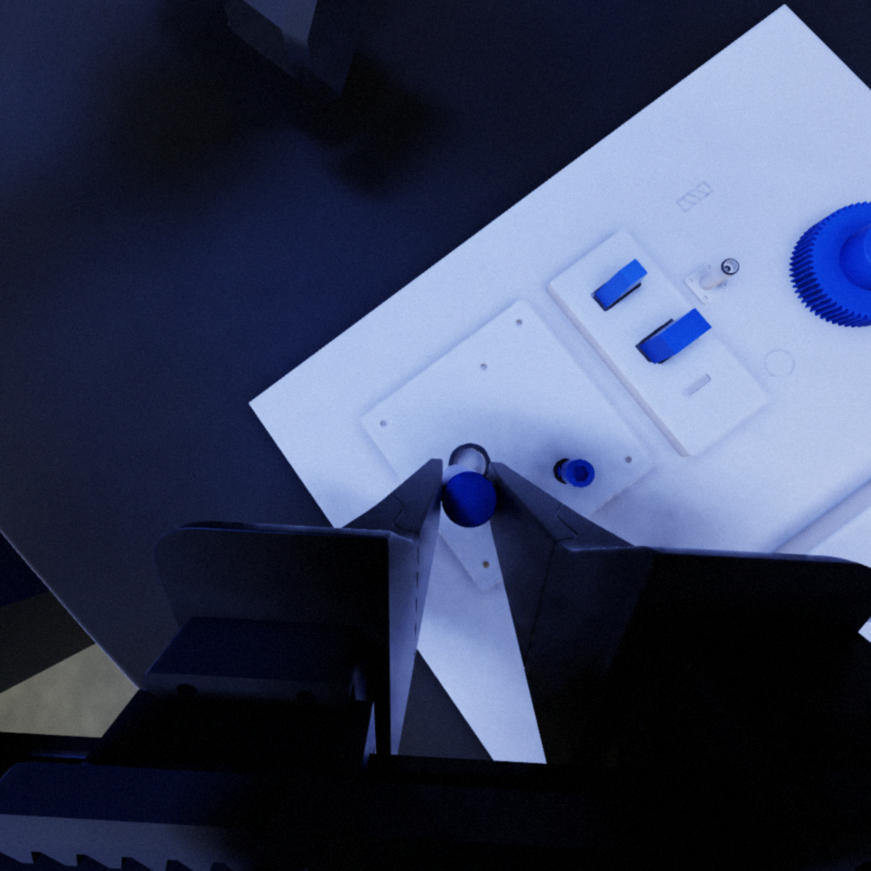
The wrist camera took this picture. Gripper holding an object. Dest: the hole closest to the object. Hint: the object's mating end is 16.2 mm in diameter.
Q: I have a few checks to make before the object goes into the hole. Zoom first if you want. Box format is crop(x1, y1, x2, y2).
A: crop(400, 430, 510, 540)
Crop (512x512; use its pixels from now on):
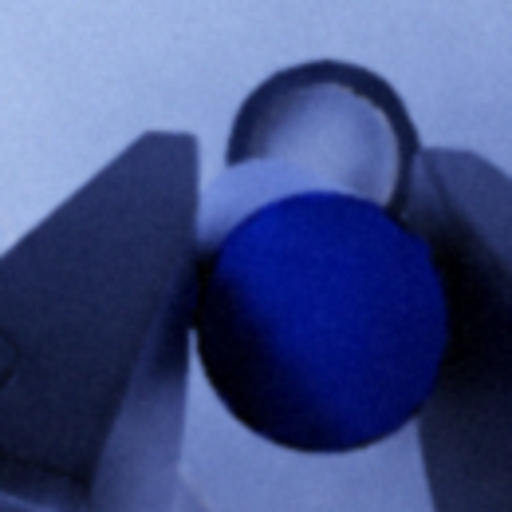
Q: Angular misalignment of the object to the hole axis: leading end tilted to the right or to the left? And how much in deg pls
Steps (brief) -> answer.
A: Leading end at (268, 243)
30 mm back along its center line: (295, 281)
If it were straight, that would be at (274, 275)
The difference has a component of 20.6 px to the right
At about 13.31 px/mm, that's 20.6 / 13.31 = 1.5 mm
Its tail end leans asin(1.5 / 30) = 3° that way, so its leading end points to the left
So: left, 3°
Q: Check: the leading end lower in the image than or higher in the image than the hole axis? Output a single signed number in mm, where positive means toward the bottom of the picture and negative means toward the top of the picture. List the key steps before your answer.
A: Leading end at (268, 243), hole at (323, 160)
Gap along the axis ≈ 25.3 mm
Pushed straight in, it lands at (265, 224)
Its miss has a component of 65.0 px toward the bottom of the picture
Scale that way ≈ 9.0 px/mm
Offset = 65.0 / 9.0 = 7.2 mm
So: 7.2
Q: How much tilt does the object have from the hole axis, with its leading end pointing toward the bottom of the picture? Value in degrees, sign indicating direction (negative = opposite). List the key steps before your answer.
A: Leading end at (268, 243)
30 mm back along its center line: (295, 281)
If it were straight, that would be at (274, 275)
The difference has a component of 6.0 px toward the bottom of the picture
At about 13.5 px/mm, that's 6.0 / 13.5 = 0.4 mm
Its tail end leans asin(0.4 / 30) = 1° that way, so its leading end points toward the top of the picture
So: -1
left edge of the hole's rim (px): (246, 160)
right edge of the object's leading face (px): (353, 243)
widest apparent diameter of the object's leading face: 171 px
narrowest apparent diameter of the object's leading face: 168 px
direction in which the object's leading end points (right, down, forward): [0.00, 0.05, 1.00]
